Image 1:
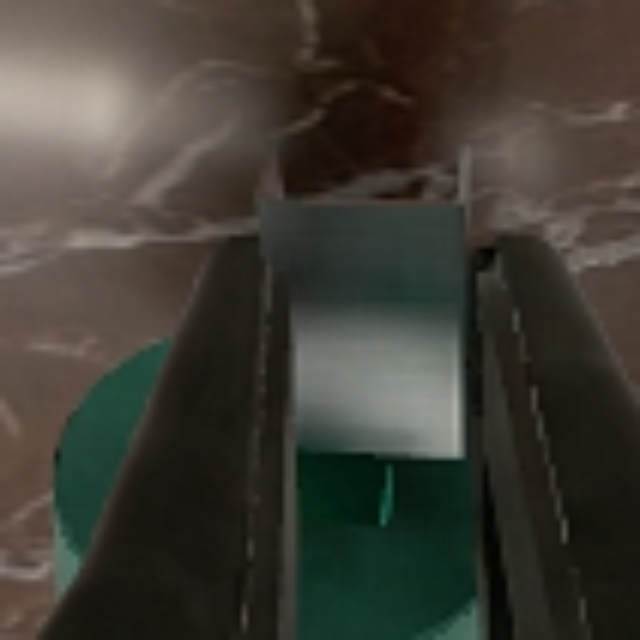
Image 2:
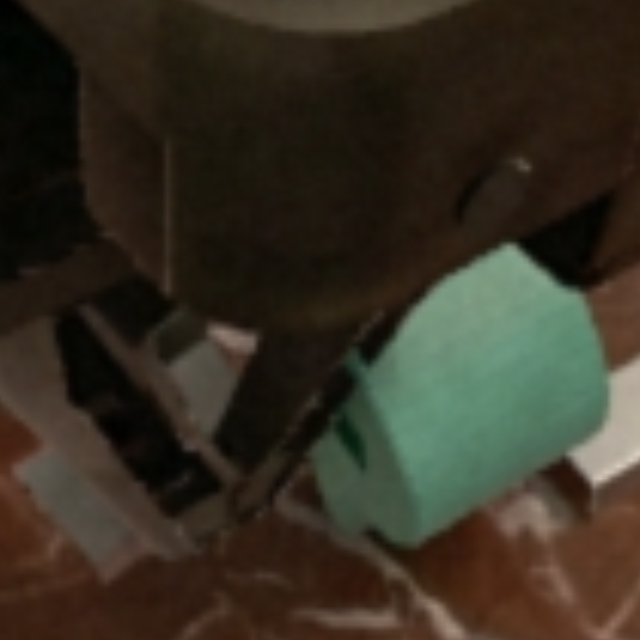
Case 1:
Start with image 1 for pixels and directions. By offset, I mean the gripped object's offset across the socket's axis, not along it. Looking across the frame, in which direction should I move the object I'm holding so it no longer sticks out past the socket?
To the left.

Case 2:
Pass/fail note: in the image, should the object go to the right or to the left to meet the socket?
To the left

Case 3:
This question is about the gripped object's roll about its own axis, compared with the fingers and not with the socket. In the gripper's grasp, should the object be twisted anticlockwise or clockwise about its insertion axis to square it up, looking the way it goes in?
Anticlockwise

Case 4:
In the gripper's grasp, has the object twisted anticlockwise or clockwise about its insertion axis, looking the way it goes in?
Clockwise

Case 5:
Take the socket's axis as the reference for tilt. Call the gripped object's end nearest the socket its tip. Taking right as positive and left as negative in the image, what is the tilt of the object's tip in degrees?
9°

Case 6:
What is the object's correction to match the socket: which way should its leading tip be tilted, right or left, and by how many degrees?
Left, 9 degrees

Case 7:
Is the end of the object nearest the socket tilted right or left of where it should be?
right
